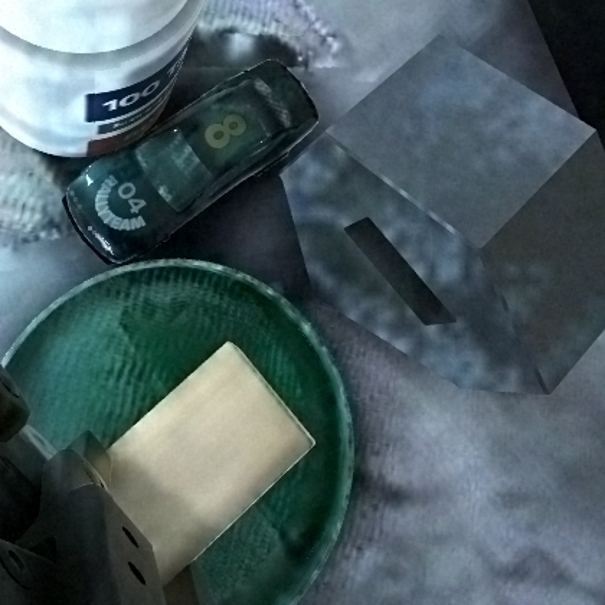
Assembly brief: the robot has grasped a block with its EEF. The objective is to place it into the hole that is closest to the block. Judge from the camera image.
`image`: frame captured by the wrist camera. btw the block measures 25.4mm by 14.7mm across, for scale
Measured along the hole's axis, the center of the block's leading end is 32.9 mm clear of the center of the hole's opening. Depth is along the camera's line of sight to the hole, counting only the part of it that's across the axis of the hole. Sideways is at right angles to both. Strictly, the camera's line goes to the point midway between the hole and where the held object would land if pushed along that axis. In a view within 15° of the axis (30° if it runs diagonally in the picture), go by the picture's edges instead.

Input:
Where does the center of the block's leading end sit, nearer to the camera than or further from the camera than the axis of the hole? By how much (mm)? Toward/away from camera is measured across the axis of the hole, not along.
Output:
Further, 10.5 mm
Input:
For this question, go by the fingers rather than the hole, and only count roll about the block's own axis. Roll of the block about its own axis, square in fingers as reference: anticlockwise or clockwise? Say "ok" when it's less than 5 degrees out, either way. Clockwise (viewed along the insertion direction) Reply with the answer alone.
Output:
Anticlockwise
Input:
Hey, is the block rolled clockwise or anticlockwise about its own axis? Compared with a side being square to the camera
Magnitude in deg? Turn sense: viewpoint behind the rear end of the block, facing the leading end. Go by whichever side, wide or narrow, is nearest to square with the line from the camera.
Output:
Anticlockwise, 5 degrees
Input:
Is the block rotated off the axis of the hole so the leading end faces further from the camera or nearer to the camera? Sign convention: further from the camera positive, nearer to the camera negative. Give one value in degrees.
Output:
-11
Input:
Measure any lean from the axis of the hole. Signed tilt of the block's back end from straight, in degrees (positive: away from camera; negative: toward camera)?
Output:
+11°
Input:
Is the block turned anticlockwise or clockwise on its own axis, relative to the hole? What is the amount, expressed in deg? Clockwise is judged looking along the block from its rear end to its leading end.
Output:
Anticlockwise, 15 degrees
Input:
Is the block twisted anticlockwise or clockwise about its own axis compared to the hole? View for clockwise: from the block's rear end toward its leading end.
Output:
Anticlockwise
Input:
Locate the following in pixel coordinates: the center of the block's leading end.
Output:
[273, 392]
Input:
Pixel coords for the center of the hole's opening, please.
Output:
[397, 273]
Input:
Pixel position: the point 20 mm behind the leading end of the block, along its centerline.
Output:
[196, 463]
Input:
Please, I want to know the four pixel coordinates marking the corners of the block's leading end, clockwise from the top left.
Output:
[228, 339], [238, 346], [316, 442], [313, 444]
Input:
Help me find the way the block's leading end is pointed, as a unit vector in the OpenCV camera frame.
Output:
[0.75, -0.63, 0.20]
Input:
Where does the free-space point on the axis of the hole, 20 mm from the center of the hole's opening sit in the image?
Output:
[329, 340]
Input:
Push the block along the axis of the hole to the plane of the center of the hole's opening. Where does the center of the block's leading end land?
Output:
[384, 282]
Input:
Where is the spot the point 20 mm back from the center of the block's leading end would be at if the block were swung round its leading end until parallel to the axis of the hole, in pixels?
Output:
[197, 466]
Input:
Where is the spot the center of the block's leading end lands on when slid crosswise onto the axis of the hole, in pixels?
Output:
[281, 387]
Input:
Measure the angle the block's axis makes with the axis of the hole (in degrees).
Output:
11 degrees
